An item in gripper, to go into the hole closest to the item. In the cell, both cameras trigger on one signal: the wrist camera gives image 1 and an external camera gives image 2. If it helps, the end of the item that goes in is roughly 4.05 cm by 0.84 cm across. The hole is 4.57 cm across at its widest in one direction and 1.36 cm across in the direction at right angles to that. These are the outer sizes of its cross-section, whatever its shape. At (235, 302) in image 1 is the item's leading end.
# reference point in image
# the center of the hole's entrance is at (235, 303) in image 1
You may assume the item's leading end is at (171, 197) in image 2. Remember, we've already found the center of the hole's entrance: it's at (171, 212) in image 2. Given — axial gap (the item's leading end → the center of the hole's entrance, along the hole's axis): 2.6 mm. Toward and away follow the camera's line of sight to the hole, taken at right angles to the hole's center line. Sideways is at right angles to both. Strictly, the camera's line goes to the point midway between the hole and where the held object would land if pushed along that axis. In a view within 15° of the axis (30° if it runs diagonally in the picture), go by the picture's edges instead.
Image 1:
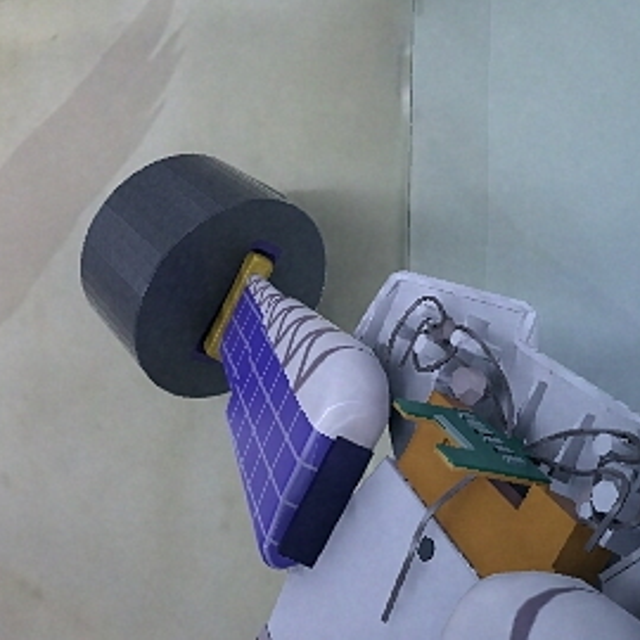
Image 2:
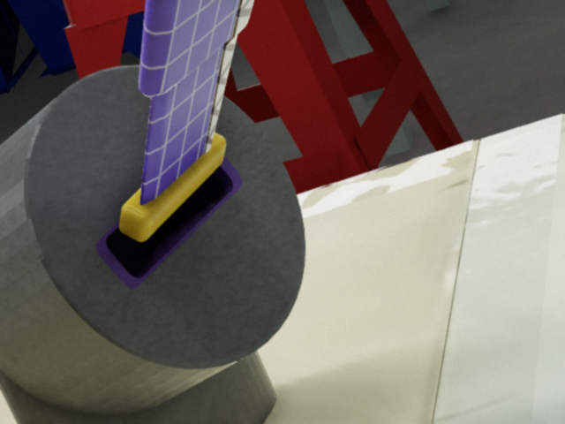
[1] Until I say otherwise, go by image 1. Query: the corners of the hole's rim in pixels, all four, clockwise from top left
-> (253, 246), (277, 255), (218, 358), (193, 351)
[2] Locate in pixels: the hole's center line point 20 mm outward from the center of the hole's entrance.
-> (269, 333)
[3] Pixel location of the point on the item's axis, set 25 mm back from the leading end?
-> (248, 324)
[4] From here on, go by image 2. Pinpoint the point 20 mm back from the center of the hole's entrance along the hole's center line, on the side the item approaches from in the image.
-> (210, 186)
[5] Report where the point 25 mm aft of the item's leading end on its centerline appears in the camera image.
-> (183, 127)
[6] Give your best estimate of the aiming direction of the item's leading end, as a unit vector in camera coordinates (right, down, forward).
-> [-0.16, 0.71, 0.69]
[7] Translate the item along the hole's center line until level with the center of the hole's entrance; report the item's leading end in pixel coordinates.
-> (166, 201)
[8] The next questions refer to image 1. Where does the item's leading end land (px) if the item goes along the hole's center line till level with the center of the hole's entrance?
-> (231, 299)
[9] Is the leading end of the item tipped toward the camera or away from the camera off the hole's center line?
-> away
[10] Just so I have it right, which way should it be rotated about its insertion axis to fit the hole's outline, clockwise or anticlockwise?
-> Clockwise
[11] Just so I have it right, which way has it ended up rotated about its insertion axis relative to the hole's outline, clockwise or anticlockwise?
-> Anticlockwise
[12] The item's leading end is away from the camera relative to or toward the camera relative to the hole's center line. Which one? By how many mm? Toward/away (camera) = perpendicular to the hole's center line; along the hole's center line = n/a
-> 3.5 mm toward
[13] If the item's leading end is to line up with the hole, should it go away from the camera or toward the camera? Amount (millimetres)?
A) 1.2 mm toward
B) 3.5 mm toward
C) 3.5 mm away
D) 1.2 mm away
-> C
